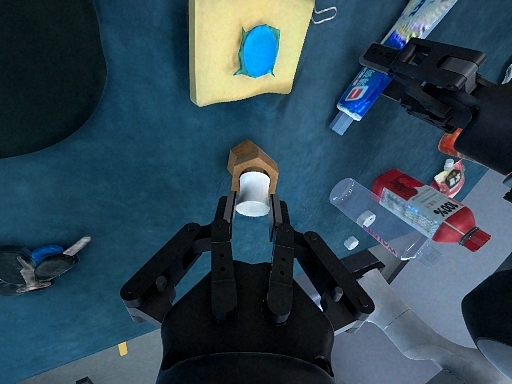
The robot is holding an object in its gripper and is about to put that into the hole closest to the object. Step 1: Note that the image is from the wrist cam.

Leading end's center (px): [254, 180]
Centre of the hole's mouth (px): [254, 181]
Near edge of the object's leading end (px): [255, 171]
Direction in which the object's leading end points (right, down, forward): [0.05, -0.88, 0.48]
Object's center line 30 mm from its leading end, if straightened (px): [254, 193]
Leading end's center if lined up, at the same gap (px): [254, 185]
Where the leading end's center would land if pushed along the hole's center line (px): [255, 176]
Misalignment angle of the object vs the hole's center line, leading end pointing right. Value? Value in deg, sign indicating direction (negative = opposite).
1
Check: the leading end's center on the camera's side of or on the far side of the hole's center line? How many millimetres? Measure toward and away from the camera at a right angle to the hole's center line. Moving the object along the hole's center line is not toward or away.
Camera's side, 5.2 mm
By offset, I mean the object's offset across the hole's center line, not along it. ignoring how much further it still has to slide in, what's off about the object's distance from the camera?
it's too close
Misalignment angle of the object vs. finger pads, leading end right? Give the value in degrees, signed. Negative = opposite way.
0
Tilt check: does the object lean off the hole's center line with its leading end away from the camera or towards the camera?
Towards
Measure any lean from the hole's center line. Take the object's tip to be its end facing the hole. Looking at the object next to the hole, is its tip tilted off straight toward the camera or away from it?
Its tip is tilted off toward the camera.
